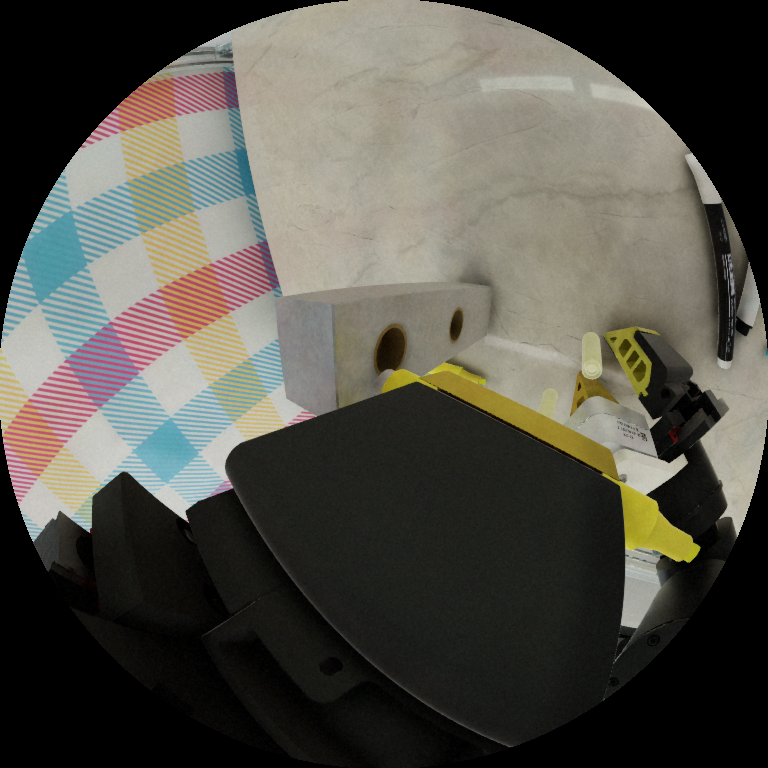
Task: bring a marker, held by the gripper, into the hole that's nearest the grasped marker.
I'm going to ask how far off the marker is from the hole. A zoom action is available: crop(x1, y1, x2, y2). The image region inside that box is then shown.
crop(290, 300, 490, 500)
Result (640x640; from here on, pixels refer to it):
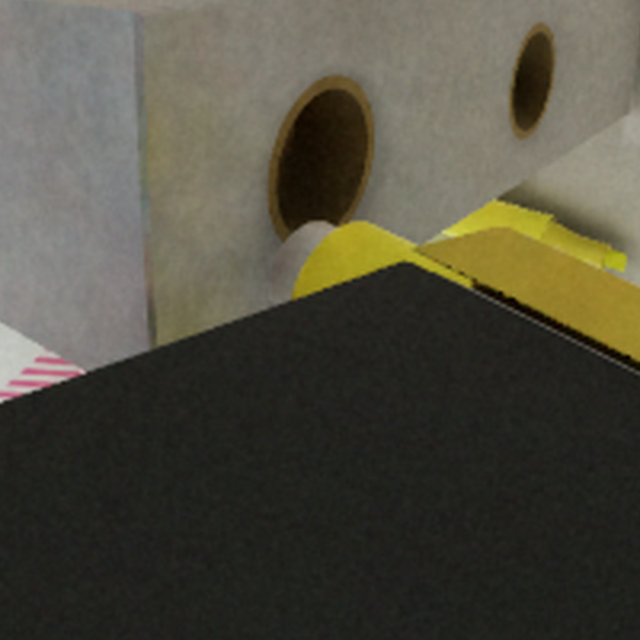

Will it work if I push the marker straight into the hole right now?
No. Tilt the marker's rear end 7° toward the top of the picture and 5° further from the camera, pivoting on its leading end. Shift the marker 11.9 mm toward the top of the picture and 1.6 mm further from the camera. Then push it straight in.

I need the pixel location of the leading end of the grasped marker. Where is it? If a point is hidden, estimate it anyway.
(302, 265)

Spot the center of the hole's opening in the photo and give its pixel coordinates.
(325, 165)

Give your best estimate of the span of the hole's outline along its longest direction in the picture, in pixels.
155 px

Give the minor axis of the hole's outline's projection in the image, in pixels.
85 px

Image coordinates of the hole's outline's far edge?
(361, 180)

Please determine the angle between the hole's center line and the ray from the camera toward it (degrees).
57°

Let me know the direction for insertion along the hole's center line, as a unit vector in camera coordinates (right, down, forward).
[-0.80, -0.28, 0.54]

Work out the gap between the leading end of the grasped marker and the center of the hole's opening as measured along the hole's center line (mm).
2.1 mm

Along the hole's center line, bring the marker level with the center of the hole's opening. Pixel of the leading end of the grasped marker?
(287, 260)

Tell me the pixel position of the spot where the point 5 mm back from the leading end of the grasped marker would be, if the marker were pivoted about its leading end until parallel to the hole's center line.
(338, 278)
